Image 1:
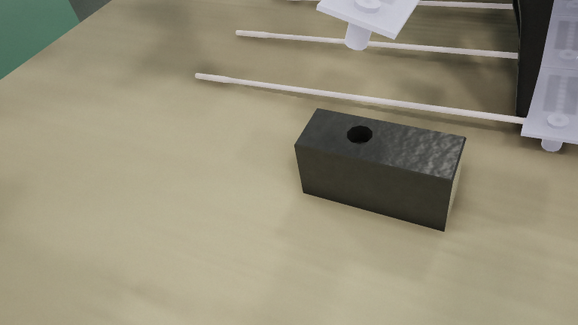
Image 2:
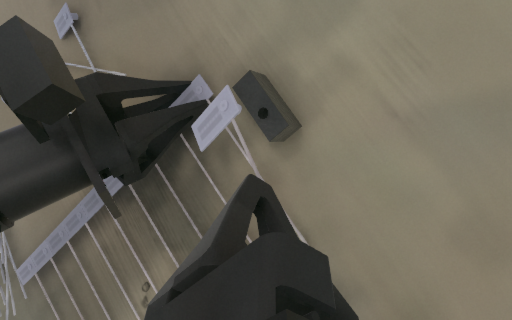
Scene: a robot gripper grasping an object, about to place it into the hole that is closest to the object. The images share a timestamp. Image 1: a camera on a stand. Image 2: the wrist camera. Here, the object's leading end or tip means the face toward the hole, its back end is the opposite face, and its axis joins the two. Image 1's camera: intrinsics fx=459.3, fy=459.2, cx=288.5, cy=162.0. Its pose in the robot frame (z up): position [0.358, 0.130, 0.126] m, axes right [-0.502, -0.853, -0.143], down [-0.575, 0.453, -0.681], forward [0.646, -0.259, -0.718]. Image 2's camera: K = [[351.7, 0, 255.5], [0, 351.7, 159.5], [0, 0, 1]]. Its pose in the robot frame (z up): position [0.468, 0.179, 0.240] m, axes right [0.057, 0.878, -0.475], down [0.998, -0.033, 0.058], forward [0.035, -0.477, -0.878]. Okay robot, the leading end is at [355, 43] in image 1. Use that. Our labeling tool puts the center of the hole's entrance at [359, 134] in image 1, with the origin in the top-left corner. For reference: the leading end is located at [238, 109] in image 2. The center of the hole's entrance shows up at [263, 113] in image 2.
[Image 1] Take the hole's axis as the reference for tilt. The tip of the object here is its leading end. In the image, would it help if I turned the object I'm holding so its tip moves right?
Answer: Yes

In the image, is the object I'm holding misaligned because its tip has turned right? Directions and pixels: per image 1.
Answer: No
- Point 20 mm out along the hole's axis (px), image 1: [357, 83]
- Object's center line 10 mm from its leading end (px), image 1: [365, 8]
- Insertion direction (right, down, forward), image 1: [0.14, 0.68, 0.72]
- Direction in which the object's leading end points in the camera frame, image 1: [-0.14, 0.67, 0.73]
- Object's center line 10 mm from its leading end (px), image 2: [225, 106]
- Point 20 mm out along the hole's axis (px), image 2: [248, 111]
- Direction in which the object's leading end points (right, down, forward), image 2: [0.67, 0.09, 0.73]
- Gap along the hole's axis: 33.2 mm
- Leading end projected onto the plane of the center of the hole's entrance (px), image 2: [263, 112]
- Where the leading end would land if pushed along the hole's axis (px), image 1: [359, 135]

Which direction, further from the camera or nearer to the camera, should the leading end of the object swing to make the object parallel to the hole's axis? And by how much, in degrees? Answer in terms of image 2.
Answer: Further, 16°

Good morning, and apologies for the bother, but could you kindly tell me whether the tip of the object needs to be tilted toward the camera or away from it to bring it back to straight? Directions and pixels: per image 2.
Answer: Away
